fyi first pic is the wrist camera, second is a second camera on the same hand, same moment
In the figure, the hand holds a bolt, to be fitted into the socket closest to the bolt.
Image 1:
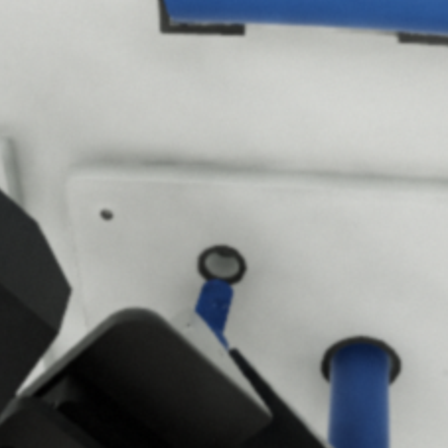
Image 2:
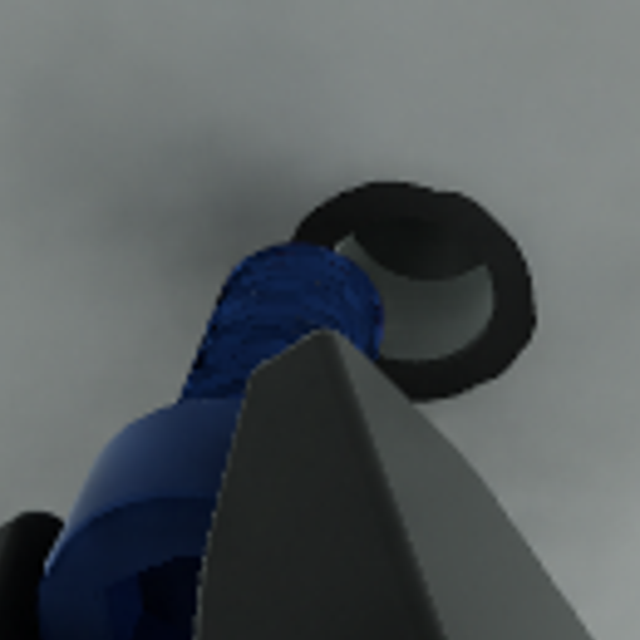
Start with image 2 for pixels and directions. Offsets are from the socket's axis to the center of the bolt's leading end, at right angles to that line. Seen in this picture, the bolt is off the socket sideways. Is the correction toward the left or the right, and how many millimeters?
Toward the right, 4.8 mm
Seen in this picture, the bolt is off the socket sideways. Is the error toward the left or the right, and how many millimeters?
Toward the left, 4.8 mm
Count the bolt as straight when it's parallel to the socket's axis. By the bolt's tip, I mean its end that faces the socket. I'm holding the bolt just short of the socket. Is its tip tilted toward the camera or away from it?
Away from the camera.
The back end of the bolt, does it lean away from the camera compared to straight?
No
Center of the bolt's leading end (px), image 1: [217, 291]
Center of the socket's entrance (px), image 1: [221, 266]
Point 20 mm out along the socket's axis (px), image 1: [210, 315]
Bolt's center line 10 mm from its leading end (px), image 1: [210, 316]
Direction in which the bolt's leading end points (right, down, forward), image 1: [0.15, -0.62, 0.77]
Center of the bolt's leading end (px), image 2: [302, 312]
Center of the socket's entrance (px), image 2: [407, 294]
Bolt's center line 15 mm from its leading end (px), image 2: [250, 466]
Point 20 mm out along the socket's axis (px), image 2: [357, 509]
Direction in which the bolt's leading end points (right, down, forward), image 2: [0.16, -0.43, 0.89]
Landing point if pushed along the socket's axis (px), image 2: [314, 270]
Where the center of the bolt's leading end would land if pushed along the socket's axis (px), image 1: [219, 280]
